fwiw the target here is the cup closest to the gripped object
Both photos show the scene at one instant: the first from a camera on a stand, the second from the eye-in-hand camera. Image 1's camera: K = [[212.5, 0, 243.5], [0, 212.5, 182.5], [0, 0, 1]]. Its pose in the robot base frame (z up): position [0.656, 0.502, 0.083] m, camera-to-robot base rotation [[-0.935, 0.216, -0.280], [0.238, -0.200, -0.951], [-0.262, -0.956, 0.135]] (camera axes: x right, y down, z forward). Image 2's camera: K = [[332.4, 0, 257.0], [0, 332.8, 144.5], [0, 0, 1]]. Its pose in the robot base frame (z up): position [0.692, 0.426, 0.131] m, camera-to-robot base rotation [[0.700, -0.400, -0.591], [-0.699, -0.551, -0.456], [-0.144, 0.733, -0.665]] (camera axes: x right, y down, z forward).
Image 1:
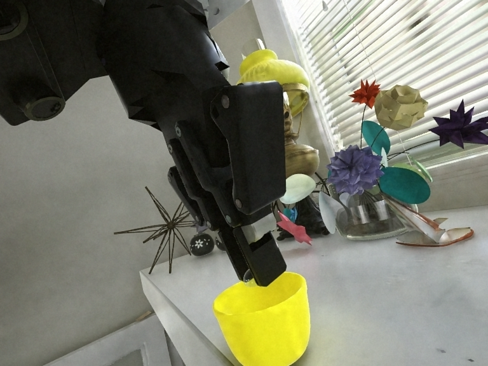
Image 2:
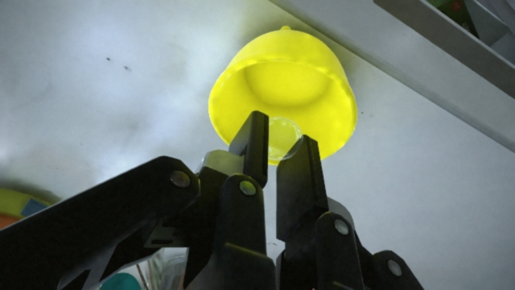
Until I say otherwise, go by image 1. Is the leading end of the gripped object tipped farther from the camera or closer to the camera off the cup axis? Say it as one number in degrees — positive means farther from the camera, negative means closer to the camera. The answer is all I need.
5
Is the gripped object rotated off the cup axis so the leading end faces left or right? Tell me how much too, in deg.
Right, 10°
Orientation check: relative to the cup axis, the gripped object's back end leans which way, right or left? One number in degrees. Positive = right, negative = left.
-10
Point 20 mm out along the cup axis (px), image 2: (274, 158)
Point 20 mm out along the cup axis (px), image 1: (249, 257)
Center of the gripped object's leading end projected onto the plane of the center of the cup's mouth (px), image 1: (261, 287)
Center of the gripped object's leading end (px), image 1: (259, 279)
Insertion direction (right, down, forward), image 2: [0.14, -0.73, 0.67]
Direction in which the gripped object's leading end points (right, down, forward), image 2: [0.04, -0.62, 0.79]
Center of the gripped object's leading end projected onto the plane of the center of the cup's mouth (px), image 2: (278, 126)
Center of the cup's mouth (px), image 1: (258, 289)
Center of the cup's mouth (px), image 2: (280, 120)
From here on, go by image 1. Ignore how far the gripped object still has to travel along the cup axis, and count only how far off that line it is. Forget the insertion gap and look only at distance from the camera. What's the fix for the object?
Move it toward the camera.
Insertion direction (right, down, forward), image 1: [0.26, 0.96, -0.14]
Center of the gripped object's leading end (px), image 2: (277, 134)
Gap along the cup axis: 4.8 mm
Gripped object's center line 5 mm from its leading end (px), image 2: (277, 142)
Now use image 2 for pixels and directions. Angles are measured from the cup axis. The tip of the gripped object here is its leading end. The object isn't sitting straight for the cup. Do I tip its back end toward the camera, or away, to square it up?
Away
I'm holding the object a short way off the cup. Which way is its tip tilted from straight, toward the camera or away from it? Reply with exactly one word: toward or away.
away
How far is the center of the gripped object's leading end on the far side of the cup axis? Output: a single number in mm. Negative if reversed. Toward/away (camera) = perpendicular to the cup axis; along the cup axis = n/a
3.5
